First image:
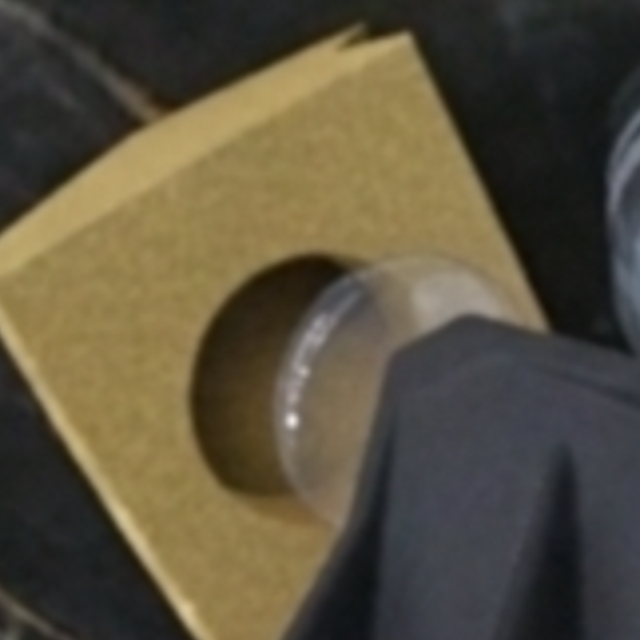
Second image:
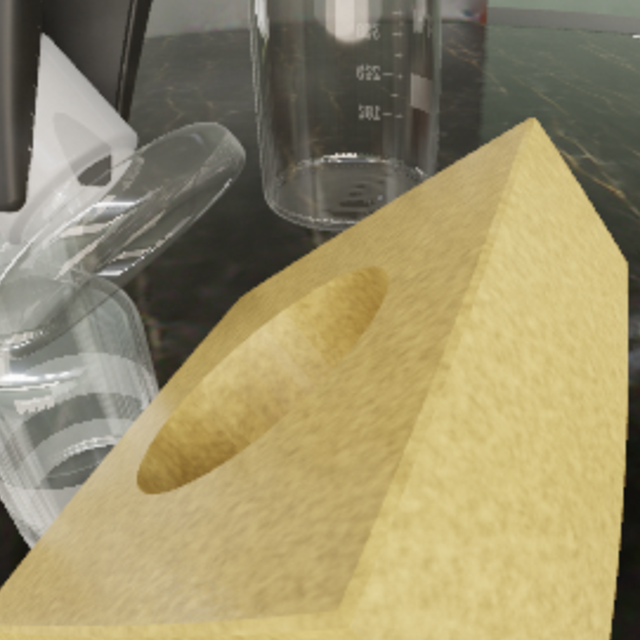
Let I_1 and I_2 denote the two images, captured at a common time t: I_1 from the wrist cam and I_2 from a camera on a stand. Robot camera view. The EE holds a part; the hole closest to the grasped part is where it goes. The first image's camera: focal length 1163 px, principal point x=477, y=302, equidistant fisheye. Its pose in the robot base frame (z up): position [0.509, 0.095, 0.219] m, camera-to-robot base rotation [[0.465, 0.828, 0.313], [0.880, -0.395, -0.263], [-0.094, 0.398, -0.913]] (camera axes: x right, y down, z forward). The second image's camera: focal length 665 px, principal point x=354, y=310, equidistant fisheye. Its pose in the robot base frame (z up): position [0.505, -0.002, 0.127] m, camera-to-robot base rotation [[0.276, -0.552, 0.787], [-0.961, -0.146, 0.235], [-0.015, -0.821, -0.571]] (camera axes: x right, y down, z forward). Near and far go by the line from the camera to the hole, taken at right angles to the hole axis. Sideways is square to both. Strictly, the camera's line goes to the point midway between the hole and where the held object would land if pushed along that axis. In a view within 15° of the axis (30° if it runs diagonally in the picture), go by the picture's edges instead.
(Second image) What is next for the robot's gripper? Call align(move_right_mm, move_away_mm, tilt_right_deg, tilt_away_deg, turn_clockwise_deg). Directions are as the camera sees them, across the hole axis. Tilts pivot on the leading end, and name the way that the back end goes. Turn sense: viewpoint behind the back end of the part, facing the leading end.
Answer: align(2.5, -2.3, 0, -6, 0)
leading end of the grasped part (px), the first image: x=401, y=398
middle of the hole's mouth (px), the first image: x=322, y=391
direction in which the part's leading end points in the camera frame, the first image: [-0.59, -0.11, 0.80]
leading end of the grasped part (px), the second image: x=131, y=261
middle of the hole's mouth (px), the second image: x=256, y=373
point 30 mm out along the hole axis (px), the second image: x=93, y=182
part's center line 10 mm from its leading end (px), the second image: x=80, y=199
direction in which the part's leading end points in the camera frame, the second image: [0.64, 0.76, 0.16]
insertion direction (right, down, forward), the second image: [0.61, 0.75, 0.26]
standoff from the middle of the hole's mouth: 19.9 mm
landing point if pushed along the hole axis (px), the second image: x=237, y=383
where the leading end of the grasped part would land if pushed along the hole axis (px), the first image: x=340, y=376

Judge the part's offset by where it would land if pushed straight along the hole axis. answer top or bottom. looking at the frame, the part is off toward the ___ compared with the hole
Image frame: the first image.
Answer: top
